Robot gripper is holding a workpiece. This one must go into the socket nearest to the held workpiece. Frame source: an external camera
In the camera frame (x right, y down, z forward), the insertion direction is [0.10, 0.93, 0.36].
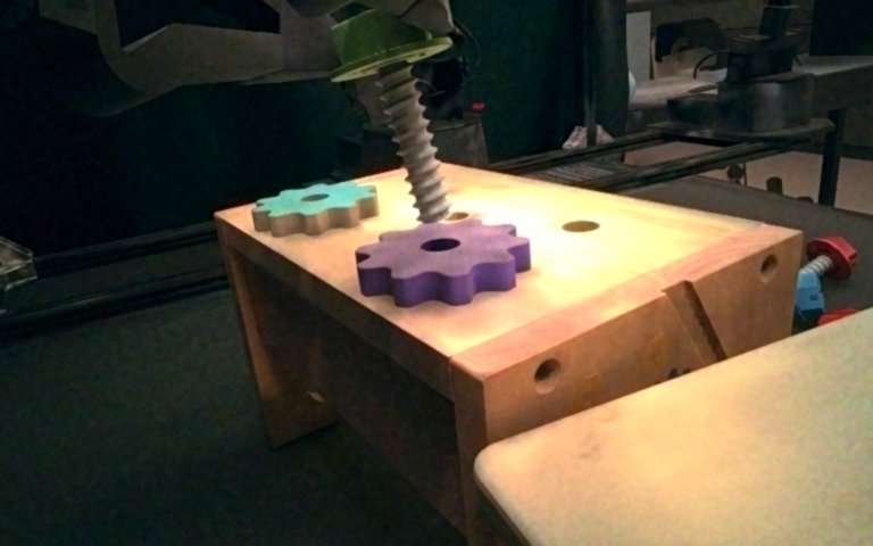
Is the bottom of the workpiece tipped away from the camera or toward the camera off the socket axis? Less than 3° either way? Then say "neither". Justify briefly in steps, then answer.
If it were straight, the workpiece would be seen about 74° from end-on
It's seen about 81° from end-on
Its top leans 81 - 74 = 7° away from the camera, so its bottom points toward the camera
So: Toward
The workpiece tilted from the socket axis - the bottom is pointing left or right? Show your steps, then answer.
Bottom at (435, 219)
50 mm back along its center line: (385, 48)
If it were straight, that would be at (416, 41)
The difference has a component of 31.7 px left
At about 3.67 px/mm, that's 31.7 / 3.67 = 8.6 mm
Its top leans asin(8.6 / 50) = 10° that way, so its bottom points right
So: Right
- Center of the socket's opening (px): (440, 244)
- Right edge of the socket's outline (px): (460, 242)
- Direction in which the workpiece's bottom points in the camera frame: [0.28, 0.93, 0.24]
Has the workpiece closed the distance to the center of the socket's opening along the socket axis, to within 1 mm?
No
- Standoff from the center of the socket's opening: 7.9 mm
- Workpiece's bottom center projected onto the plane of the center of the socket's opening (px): (438, 245)
